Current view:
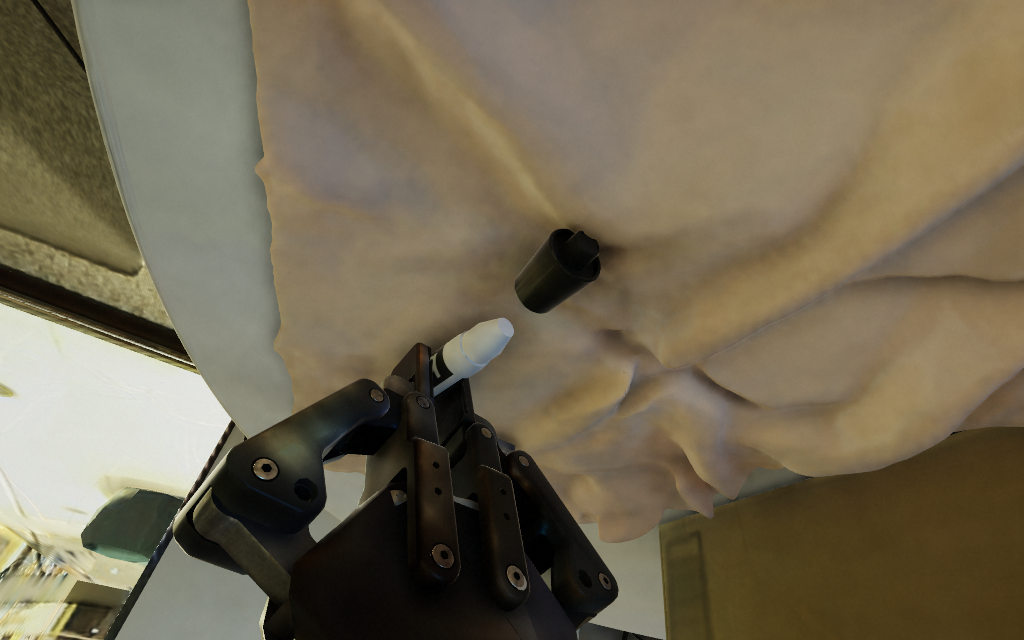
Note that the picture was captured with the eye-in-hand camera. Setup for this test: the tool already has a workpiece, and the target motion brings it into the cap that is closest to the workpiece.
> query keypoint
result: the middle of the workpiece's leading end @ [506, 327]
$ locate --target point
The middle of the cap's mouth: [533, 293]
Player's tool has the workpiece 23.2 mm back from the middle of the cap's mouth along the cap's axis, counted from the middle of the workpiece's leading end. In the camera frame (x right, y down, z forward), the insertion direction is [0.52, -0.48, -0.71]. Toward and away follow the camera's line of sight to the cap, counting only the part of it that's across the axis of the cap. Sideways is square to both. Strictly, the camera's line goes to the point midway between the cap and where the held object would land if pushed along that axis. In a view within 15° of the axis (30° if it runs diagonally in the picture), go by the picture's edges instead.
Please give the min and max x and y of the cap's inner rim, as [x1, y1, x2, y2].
[515, 275, 551, 312]
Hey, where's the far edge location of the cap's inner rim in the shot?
[544, 284]
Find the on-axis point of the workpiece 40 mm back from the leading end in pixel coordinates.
[443, 370]
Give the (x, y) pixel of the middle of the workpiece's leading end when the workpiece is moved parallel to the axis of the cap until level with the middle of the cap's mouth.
[541, 294]
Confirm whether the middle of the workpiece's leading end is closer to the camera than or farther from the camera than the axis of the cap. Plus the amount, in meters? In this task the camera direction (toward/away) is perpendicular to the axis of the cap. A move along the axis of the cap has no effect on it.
farther, 0.0023 m
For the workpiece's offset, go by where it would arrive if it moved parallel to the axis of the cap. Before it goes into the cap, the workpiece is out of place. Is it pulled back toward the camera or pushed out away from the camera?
Pushed out
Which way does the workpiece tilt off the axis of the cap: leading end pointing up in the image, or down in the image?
down
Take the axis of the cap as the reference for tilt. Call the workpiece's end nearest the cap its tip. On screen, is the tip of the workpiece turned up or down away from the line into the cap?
down
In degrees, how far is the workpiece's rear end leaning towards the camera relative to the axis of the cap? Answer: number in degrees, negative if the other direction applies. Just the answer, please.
10
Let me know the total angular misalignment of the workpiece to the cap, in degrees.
12°
